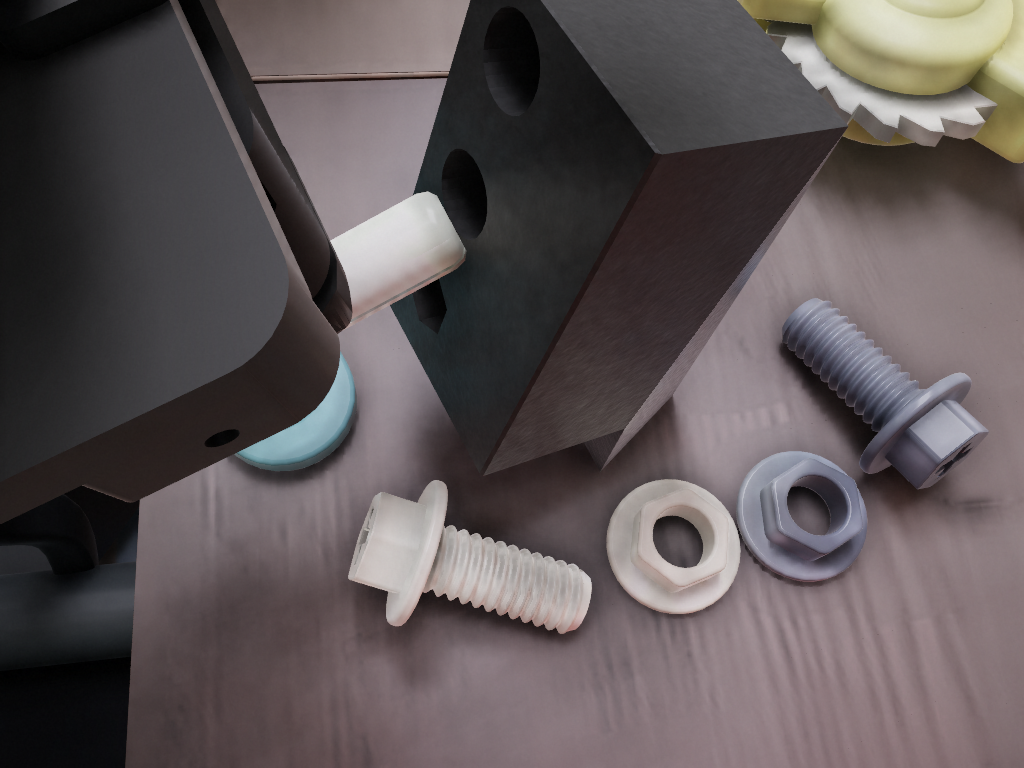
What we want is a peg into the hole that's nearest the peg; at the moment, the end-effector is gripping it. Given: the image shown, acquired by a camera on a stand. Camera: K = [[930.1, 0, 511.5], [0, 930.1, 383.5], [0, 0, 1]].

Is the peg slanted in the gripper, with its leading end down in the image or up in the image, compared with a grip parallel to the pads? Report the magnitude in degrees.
Up, 1°
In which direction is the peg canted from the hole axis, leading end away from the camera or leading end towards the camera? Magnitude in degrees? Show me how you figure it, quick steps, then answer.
If it were straight, the peg would be seen about 62° from end-on
It's seen about 90° from end-on
Its rear end leans 90 - 62 = 28° away from the camera, so its leading end points towards the camera
=> Towards, 28°
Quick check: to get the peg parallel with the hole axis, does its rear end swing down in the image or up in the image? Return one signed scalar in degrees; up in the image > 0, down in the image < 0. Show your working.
Leading end at [451, 223]
10 mm back along its center line: [401, 250]
If it were straight, that would be at [400, 232]
The difference has a component of 19.0 px down in the image
At about 5.91 px/mm, that's 19.0 / 5.91 = 3.2 mm
Its rear end leans asin(3.2 / 10) = 19° that way, so its leading end points up in the image
=> 19
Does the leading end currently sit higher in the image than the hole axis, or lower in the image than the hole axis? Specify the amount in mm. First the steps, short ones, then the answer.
Leading end at [451, 223], hole at [463, 194]
Gap along the axis ≈ 3.1 mm
Pushed straight in, it lands at [467, 220]
Its miss has a component of 26.3 px down in the image
Scale that way ≈ 5.82 px/mm
Offset = 26.3 / 5.82 = 4.5 mm
=> Lower, 4.5 mm
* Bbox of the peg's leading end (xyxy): [432, 188, 470, 258]
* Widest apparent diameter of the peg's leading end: 80 px
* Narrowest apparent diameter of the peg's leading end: 0 px
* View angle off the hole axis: 61°
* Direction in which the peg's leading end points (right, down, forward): [0.88, -0.47, -0.03]
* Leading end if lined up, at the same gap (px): [448, 197]
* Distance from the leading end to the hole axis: 4.5 mm
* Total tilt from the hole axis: 33°
